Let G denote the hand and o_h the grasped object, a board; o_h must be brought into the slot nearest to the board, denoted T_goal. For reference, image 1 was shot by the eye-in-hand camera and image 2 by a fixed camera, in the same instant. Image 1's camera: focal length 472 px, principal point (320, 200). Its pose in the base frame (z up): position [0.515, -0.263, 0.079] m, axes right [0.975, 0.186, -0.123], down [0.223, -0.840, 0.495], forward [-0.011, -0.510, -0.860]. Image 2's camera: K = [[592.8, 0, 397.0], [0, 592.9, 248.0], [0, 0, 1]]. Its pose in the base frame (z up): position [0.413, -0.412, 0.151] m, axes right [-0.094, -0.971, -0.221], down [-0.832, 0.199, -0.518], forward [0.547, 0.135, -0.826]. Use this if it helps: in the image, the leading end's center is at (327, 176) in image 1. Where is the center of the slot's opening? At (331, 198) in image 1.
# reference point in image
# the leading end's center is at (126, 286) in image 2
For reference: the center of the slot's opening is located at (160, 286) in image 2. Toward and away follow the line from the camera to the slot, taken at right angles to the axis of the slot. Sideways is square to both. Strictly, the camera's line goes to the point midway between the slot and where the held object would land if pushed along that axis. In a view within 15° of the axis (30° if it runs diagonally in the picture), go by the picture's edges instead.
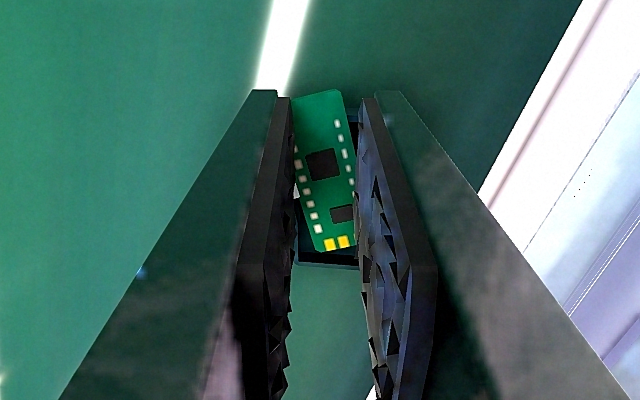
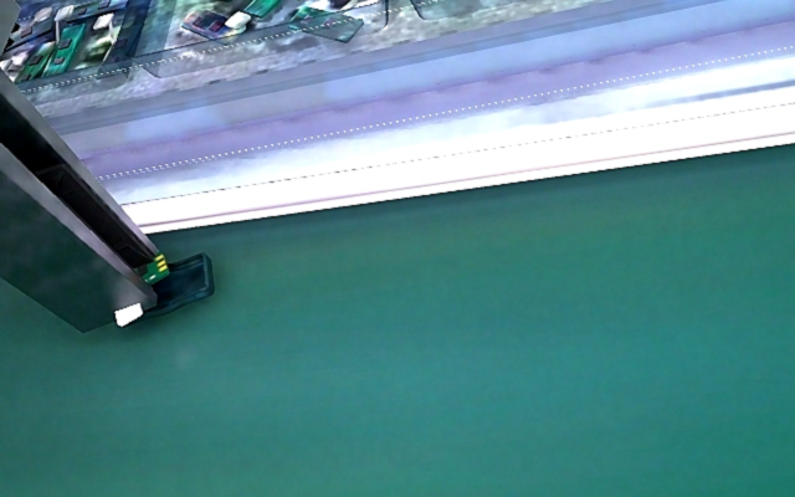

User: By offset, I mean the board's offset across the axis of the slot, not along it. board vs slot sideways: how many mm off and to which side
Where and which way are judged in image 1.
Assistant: 1.6 mm, left
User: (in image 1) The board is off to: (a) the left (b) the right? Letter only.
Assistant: a
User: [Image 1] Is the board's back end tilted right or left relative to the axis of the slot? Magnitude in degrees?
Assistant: Right, 7 degrees
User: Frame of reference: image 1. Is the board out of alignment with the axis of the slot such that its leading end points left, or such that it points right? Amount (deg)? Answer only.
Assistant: Left, 7 degrees
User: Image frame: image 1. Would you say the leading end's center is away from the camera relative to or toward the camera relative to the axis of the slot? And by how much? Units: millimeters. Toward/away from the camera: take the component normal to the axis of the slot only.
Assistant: Toward, 7.8 mm
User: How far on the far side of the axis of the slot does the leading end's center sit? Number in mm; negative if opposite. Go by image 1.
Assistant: -7.8
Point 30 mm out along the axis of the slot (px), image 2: (102, 238)
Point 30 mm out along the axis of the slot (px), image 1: (308, 308)
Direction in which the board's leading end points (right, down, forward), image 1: [-0.01, -0.50, 0.86]
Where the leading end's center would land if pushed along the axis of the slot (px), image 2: (138, 295)
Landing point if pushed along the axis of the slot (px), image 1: (331, 159)
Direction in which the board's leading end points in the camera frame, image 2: [0.25, 0.62, 0.75]
